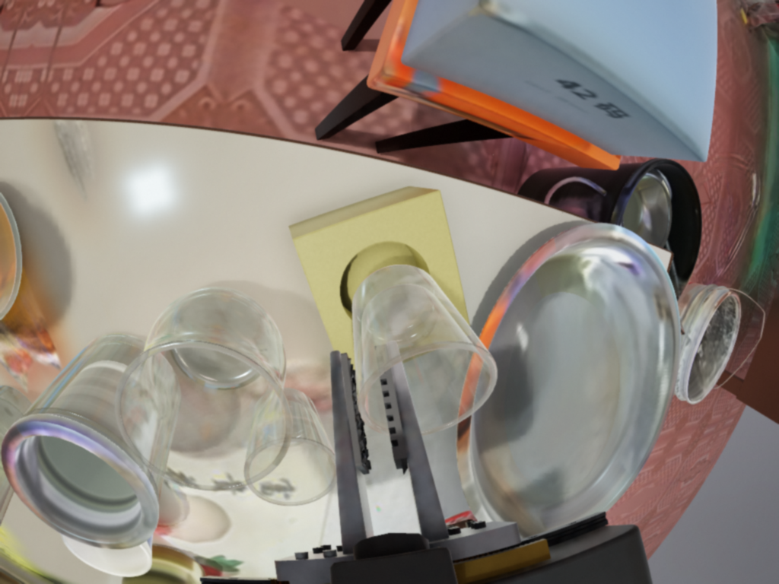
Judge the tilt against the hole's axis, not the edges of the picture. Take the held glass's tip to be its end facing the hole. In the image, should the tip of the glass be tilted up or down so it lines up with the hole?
down
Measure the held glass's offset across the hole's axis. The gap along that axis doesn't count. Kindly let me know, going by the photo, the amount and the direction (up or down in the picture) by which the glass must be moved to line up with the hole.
Up, 3.5 mm
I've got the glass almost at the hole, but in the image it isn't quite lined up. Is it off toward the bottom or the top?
bottom
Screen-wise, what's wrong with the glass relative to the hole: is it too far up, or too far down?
It's too far down on the screen.
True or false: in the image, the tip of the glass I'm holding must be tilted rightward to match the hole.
False
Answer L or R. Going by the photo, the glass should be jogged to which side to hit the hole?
L
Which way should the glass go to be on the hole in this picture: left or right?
left
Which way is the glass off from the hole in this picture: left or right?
right
